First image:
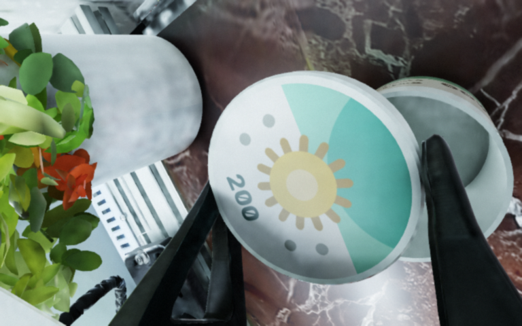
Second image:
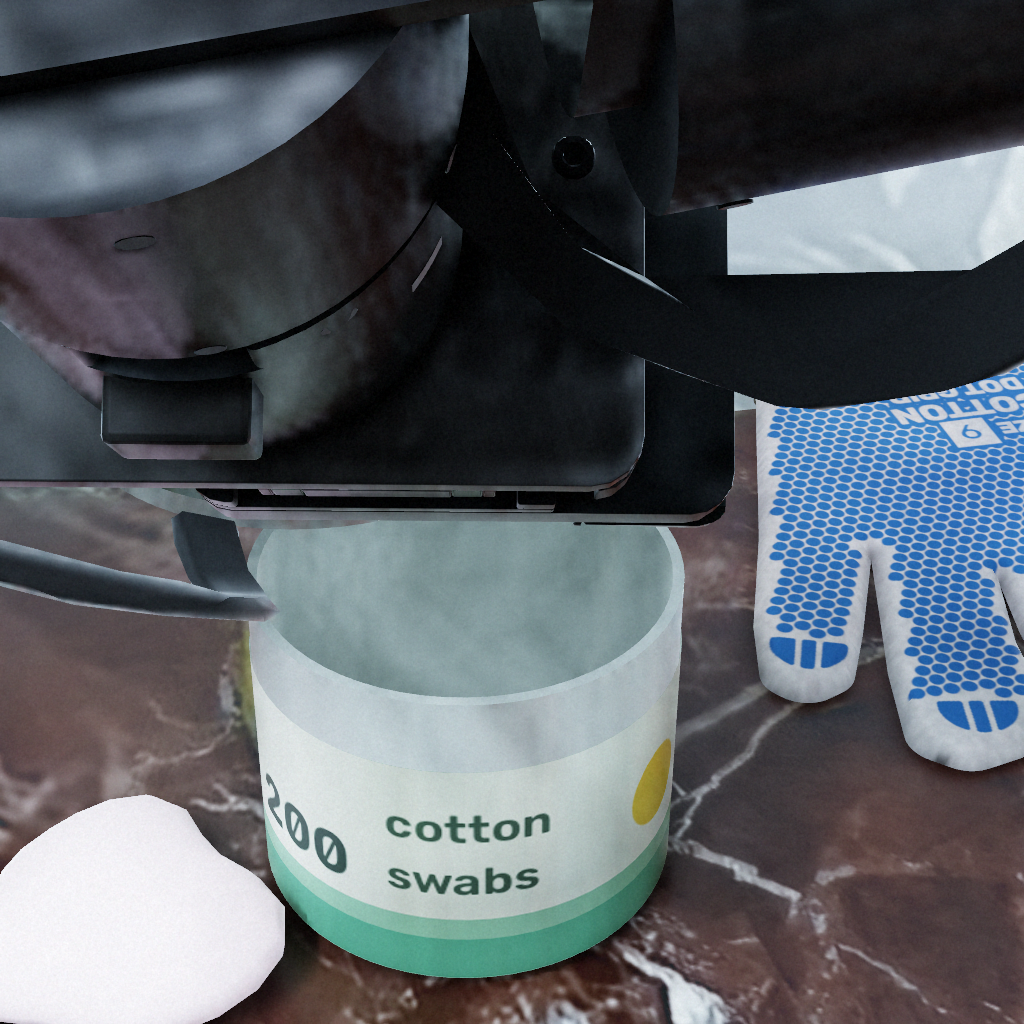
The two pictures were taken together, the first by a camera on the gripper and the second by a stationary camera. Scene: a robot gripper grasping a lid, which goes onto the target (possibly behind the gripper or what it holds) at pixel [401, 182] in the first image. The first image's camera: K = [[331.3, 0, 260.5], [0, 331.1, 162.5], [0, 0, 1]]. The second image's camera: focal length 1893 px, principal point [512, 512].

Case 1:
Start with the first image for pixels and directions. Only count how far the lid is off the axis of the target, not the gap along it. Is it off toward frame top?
Yes
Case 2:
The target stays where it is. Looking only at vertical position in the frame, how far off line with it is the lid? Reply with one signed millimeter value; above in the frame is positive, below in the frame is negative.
+6 mm
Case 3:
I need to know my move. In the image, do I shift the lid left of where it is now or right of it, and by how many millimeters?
Right of it, 32 mm
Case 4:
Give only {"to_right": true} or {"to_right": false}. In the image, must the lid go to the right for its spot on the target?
{"to_right": true}
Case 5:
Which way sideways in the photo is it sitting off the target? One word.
left
